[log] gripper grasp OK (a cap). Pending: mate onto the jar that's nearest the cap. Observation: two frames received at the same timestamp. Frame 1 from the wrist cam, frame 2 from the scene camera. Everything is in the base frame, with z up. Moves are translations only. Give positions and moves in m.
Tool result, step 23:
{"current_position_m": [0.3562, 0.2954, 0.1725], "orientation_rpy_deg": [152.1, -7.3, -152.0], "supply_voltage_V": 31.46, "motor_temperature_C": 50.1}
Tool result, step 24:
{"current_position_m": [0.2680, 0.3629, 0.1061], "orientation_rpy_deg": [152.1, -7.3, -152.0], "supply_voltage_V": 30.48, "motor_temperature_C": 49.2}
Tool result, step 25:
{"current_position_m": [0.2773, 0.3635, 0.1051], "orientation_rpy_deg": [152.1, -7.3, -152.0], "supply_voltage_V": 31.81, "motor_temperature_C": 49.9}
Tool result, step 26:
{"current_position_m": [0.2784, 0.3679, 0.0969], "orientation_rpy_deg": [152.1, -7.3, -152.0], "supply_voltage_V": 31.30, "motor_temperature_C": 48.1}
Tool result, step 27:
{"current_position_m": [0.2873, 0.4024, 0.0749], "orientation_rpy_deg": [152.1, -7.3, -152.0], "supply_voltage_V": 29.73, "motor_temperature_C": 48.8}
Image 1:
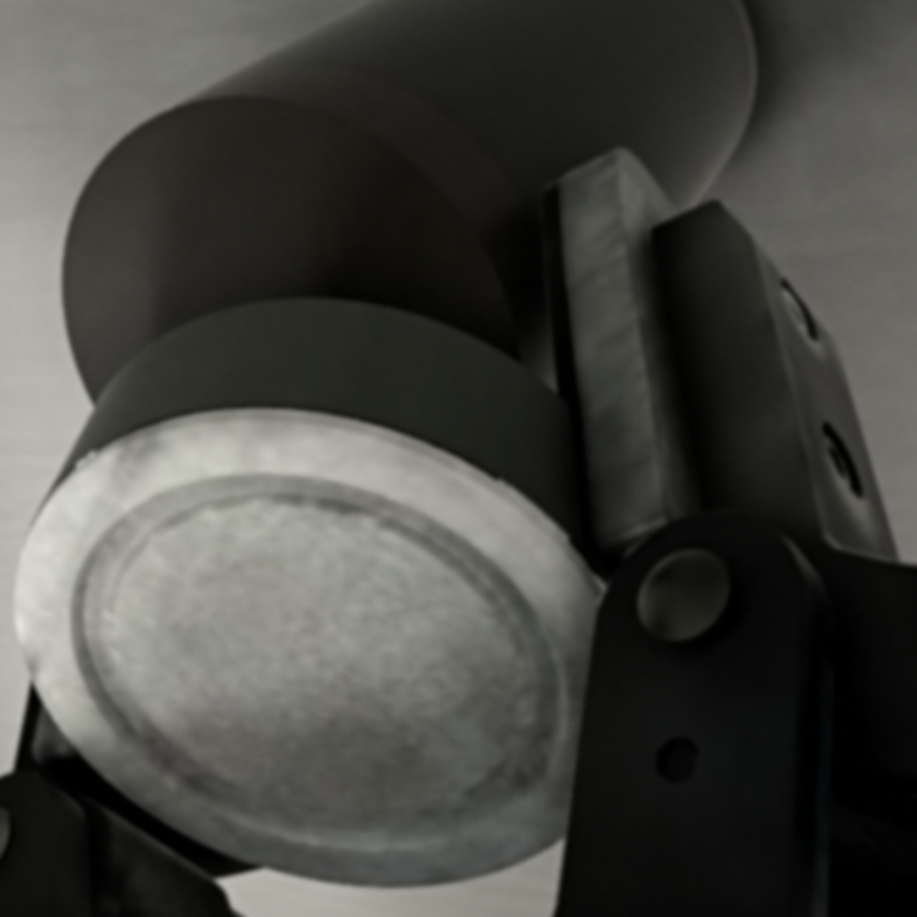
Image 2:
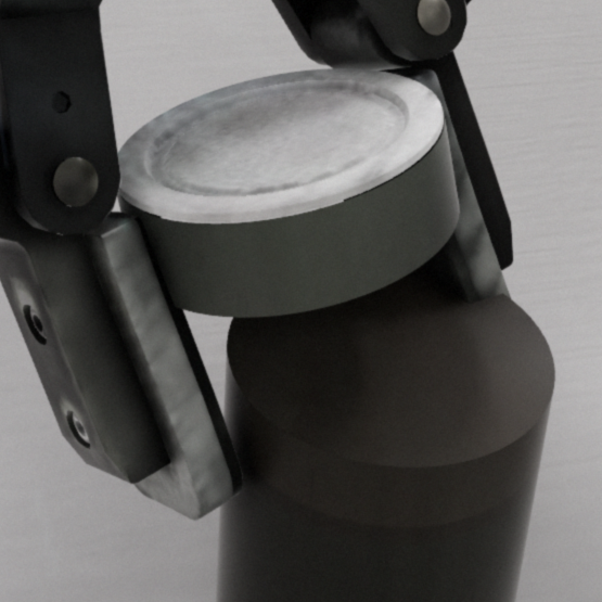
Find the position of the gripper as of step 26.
[0.2784, 0.3679, 0.0969]
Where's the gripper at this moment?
[0.2873, 0.4024, 0.0749]
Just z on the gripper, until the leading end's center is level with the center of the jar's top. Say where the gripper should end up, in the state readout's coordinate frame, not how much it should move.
[0.2873, 0.4024, 0.0623]
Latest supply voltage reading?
29.73 V
